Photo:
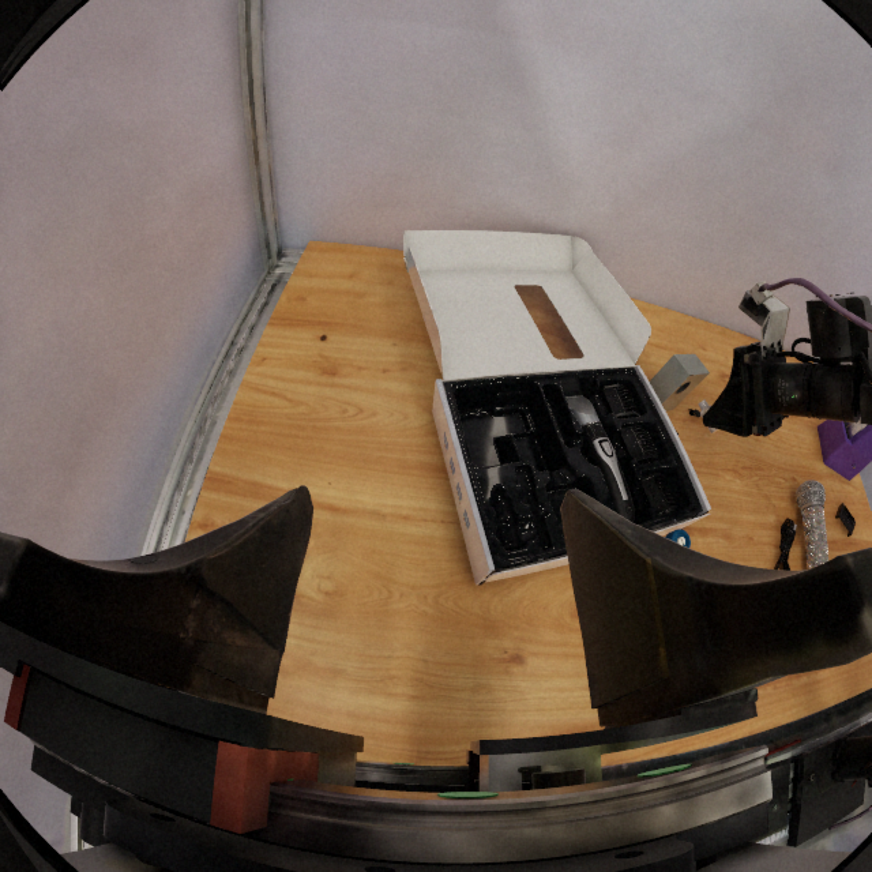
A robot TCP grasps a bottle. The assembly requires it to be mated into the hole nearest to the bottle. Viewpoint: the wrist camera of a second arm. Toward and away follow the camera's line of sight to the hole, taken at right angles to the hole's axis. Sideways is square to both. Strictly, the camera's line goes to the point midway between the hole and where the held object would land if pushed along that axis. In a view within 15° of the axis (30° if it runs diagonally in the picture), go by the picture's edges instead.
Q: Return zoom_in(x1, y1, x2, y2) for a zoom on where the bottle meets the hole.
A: zoom_in(620, 330, 760, 470)
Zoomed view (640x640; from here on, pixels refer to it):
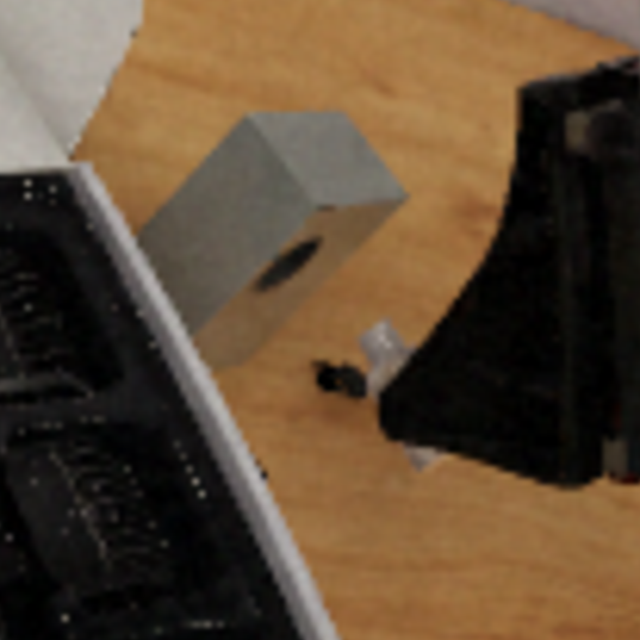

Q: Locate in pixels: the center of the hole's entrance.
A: (287, 265)

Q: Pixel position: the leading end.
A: (373, 329)

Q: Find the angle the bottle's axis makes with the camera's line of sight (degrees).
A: 83°

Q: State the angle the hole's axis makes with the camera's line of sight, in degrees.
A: 75°

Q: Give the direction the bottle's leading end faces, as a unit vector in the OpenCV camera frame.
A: [-0.37, -0.86, 0.34]

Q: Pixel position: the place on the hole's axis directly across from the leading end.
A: (349, 352)

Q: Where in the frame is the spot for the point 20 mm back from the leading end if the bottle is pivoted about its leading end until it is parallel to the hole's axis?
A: (412, 386)

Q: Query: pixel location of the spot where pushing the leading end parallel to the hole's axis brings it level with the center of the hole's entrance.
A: (310, 242)

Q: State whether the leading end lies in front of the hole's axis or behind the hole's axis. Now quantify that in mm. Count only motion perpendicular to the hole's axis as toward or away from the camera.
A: Hard to tell from this view: probably between 23.0 mm in front and 6.0 mm behind. I'd look again from closer, or from another side.
